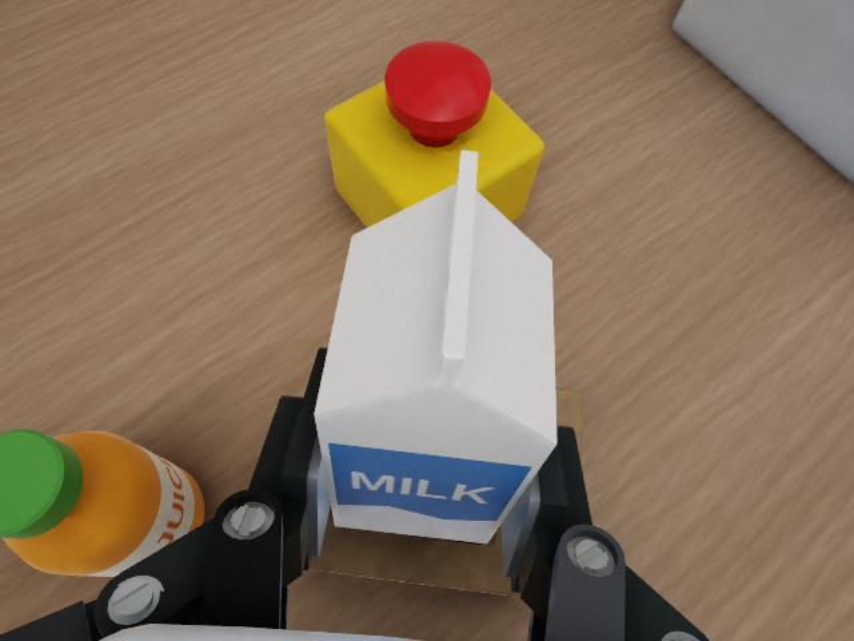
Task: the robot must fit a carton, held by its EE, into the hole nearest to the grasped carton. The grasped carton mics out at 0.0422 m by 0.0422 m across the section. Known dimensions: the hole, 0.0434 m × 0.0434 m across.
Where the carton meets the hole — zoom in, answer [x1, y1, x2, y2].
[150, 141, 650, 641]
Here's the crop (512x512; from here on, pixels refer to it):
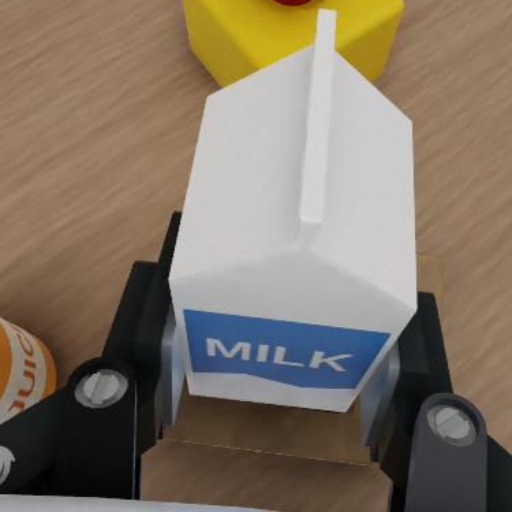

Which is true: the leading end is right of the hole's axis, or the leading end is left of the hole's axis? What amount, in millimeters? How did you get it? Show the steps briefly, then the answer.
Leading end at (275, 328), hole at (289, 331)
Gap along the axis ≈ 16.9 mm
Pushed straight in, it lands at (274, 338)
Its miss has a component of 15.4 px left
Scale that way ≈ 3.24 px/mm
Offset = 15.4 / 3.24 = 4.8 mm
Answer: left, 4.8 mm

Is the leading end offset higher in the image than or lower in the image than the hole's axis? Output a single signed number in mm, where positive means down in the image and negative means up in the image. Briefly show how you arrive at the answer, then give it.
Leading end at (275, 328), hole at (289, 331)
Gap along the axis ≈ 16.9 mm
Pushed straight in, it lands at (274, 338)
Its miss has a component of 6.4 px down in the image
Scale that way ≈ 3.3 px/mm
Offset = 6.4 / 3.3 = 1.9 mm
Answer: 1.9

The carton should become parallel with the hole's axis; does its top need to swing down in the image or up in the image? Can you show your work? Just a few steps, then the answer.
Leading end at (275, 328)
50 mm back along its center line: (291, 247)
If it were straight, that would be at (282, 283)
The difference has a component of 37.4 px up in the image
At about 4.59 px/mm, that's 37.4 / 4.59 = 8.1 mm
Its top leans asin(8.1 / 50) = 9° that way, so its leading end points down in the image
Answer: down

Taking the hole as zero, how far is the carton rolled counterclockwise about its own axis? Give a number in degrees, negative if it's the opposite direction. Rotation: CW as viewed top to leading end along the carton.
1
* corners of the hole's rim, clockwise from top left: (230, 255), (364, 272), (354, 415), (208, 396)
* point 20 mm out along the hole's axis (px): (293, 319)
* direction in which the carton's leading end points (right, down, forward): [-0.08, 0.54, 0.84]
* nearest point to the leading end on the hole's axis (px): (292, 321)
